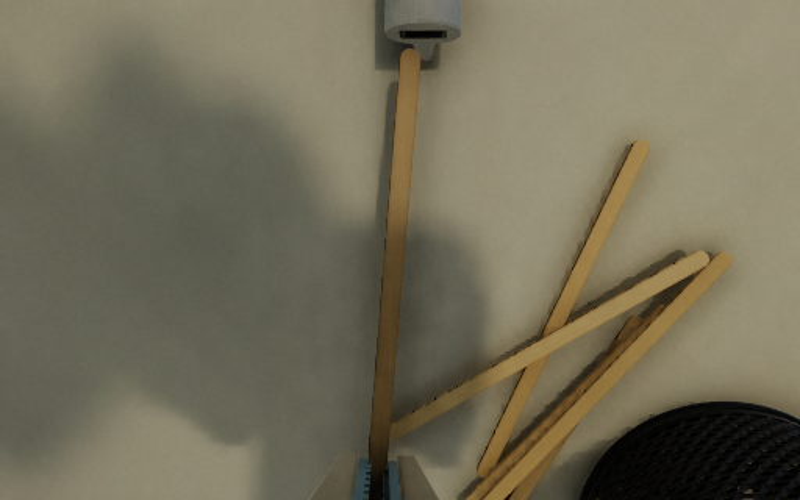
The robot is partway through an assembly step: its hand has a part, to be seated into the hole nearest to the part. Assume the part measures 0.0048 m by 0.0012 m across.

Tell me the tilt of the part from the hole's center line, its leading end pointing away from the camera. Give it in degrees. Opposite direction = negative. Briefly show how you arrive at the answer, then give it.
If it were straight, the part would be seen about 76° from end-on
It's seen about 72° from end-on
Its tail end leans 76 - 72 = 4° closer to the camera, so its leading end points farther from the camera
Answer: 4
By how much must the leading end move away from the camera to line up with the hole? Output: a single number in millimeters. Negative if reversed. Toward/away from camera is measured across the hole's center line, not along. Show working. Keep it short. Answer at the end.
Leading end at (411, 49), hole at (423, 34)
Gap along the axis ≈ 3.0 mm
Pushed straight in, it lands at (411, 35)
Its miss has a component of 0.8 px farther from the camera
Scale that way ≈ 1.29 px/mm
Offset = 0.8 / 1.29 = 0.6 mm
Answer: -0.6
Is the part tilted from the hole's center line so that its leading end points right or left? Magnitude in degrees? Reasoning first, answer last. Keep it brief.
Leading end at (411, 49)
50 mm back along its center line: (393, 268)
If it were straight, that would be at (407, 266)
The difference has a component of 13.4 px left
At about 4.17 px/mm, that's 13.4 / 4.17 = 3.2 mm
Its tail end leans asin(3.2 / 50) = 4° that way, so its leading end points right
Answer: Right, 4°
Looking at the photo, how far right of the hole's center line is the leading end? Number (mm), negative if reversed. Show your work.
Leading end at (411, 49), hole at (423, 34)
Gap along the axis ≈ 3.0 mm
Pushed straight in, it lands at (411, 35)
Its miss has a component of 11.9 px left
Scale that way ≈ 4.47 px/mm
Offset = 11.9 / 4.47 = 2.7 mm
Answer: -2.7
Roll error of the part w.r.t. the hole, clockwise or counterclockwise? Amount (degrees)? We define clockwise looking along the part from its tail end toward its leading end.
Hard to tell from this view: somewhere between 40° clockwise and 6° clockwise. I'd look again from closer, or from another side.
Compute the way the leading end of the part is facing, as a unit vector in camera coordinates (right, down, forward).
[0.08, -0.99, -0.09]
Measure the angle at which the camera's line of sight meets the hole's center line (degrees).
75°
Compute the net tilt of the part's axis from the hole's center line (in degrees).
6°
